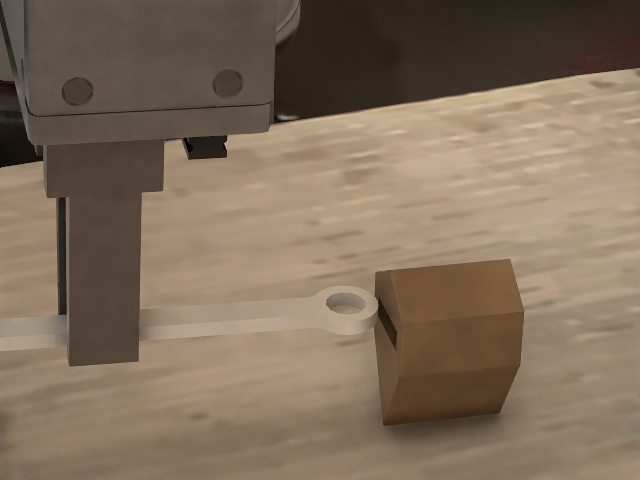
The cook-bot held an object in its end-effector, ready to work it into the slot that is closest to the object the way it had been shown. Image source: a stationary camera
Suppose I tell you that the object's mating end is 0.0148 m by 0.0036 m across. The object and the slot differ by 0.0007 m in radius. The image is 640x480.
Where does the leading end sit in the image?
[377, 307]
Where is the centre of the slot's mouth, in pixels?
[387, 323]
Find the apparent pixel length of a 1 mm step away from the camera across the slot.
1.0
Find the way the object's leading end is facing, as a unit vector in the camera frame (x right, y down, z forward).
[0.98, -0.07, 0.21]
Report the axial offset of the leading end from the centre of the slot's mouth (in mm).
2.1
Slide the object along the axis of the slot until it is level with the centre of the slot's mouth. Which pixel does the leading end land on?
[386, 306]
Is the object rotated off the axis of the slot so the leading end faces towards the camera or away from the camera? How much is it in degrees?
0°
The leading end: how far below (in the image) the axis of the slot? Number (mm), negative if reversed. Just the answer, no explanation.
-3.9
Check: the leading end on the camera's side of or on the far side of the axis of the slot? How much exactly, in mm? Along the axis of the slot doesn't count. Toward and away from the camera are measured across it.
0.5 mm to the camera's side
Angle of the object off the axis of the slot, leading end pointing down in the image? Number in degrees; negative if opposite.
1
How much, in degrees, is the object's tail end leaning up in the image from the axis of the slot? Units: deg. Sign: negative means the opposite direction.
1
